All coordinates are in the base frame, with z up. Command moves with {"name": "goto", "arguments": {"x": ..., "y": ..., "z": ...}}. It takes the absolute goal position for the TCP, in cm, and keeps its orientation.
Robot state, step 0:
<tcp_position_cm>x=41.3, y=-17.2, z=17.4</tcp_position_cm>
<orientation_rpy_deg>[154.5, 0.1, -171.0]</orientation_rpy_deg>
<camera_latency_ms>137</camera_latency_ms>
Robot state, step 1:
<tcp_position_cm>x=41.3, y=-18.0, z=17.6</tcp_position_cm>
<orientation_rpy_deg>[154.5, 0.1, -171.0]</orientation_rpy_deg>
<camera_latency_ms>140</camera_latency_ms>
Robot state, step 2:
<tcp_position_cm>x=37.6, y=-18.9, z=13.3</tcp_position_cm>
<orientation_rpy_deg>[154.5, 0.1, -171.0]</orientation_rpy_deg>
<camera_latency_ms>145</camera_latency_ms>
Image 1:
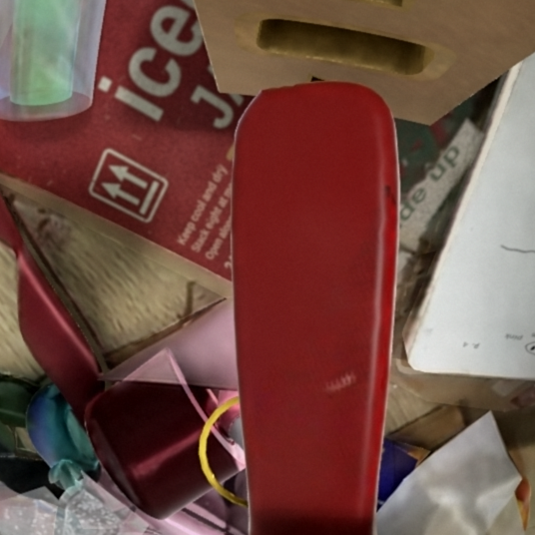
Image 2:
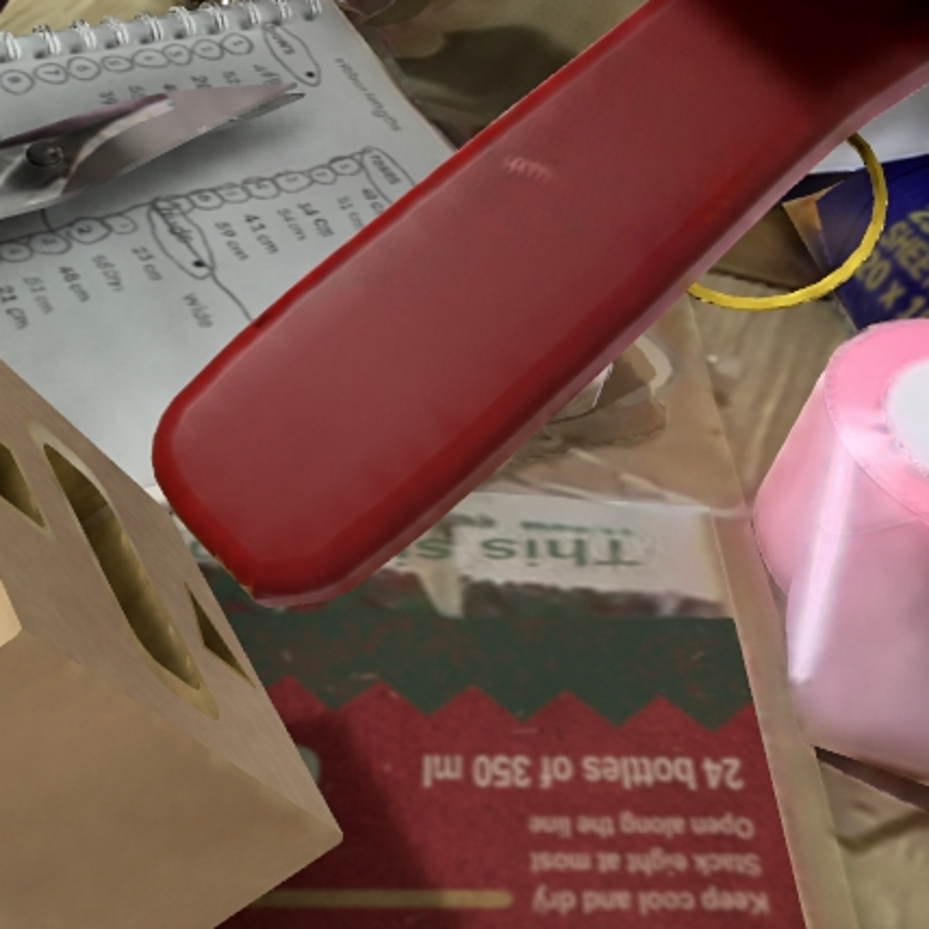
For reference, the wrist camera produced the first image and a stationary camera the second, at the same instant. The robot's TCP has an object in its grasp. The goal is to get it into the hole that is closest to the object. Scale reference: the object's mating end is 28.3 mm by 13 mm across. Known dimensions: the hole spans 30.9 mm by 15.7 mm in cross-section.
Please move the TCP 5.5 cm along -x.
{"name": "goto", "arguments": {"x": 32.1, "y": -18.9, "z": 13.3}}

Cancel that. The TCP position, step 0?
x=41.3, y=-17.2, z=17.4
